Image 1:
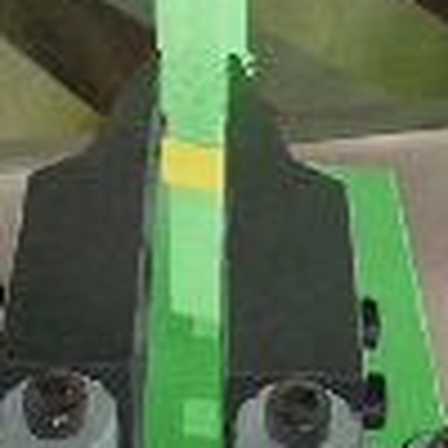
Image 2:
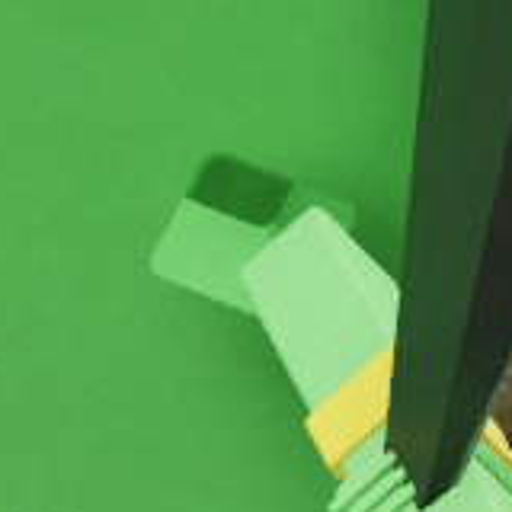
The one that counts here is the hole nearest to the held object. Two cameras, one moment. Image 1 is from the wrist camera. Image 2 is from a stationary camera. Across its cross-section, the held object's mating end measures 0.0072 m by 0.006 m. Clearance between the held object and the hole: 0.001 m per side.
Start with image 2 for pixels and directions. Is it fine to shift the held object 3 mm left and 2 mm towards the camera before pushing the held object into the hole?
Not yet. Swing the held object's back end 6° left, pivoting on its leading end. Turn it 23° counterclockwise, as seen from its back end. Then make that move, and push it straight in.
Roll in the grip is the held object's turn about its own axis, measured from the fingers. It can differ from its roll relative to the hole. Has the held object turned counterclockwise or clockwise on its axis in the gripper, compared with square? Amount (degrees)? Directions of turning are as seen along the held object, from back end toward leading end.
25° clockwise
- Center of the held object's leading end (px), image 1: (204, 307)
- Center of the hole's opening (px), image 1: (228, 325)
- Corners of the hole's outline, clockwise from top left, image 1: (194, 308), (263, 314), (263, 342), (191, 336)
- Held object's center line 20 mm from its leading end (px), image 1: (202, 168)
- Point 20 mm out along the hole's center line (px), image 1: (239, 182)
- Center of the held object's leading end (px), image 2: (314, 278)
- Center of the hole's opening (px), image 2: (253, 239)
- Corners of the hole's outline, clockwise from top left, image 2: (210, 147), (362, 209), (295, 331), (144, 270)
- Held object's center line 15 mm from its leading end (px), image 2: (379, 393)
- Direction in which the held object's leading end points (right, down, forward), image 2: [-0.16, -0.39, 0.91]
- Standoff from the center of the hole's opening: 2 mm
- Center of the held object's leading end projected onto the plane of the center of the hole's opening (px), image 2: (309, 258)
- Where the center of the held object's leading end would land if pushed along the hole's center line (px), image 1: (203, 323)
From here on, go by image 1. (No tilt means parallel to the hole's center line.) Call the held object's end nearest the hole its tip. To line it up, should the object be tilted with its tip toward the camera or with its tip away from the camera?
Tilt it 5° with its tip toward the camera.
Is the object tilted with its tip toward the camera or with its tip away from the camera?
It's tilted 5° with its tip away from the camera.
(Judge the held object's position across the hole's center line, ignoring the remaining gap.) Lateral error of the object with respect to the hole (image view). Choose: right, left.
Left
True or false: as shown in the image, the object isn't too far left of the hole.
False
